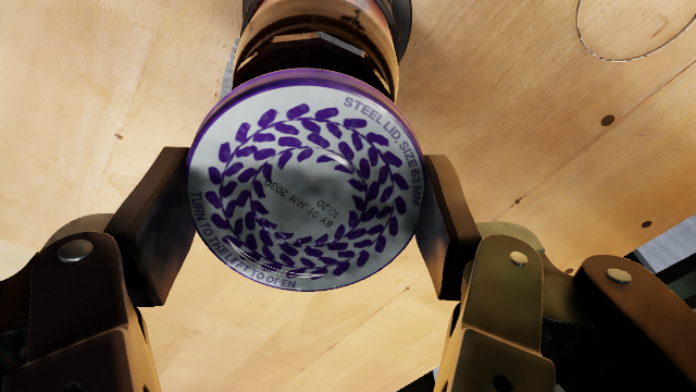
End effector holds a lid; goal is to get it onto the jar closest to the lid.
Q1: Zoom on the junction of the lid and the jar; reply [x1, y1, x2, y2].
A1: [130, 0, 490, 360]
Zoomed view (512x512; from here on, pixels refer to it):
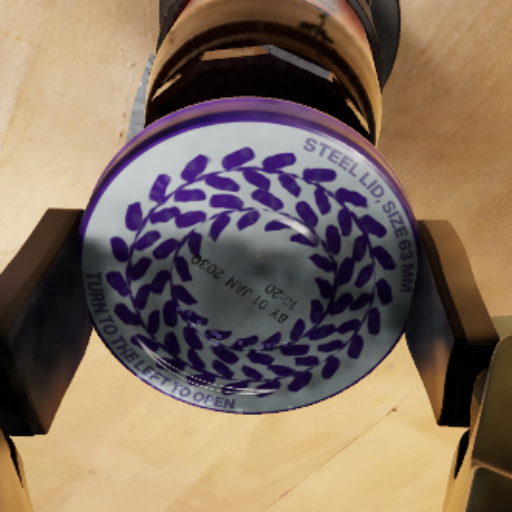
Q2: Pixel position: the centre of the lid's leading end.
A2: [254, 265]
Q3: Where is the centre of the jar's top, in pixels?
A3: [256, 174]
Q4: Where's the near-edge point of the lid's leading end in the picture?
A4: [279, 98]
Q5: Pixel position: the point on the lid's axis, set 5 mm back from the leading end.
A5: [254, 277]
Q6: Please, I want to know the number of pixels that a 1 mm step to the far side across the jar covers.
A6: 3.5
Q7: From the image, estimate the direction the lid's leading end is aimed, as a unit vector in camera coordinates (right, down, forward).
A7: [-0.07, -0.50, 0.86]
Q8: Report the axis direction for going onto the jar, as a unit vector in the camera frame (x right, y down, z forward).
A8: [0.00, -0.62, 0.78]
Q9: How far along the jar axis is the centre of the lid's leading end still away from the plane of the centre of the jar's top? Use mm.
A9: 37.1 mm
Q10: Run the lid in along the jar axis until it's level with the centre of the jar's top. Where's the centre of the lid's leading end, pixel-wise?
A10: [266, 178]
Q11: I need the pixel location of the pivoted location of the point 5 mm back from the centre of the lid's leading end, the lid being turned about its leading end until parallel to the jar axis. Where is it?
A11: [252, 281]
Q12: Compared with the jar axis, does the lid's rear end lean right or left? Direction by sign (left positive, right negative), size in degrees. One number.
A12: -2
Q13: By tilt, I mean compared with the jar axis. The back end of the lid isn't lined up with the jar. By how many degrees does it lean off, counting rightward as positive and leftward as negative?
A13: +2°
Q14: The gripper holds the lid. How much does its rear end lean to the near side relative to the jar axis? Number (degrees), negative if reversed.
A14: 9
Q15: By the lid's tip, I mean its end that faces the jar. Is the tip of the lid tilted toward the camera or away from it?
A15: away
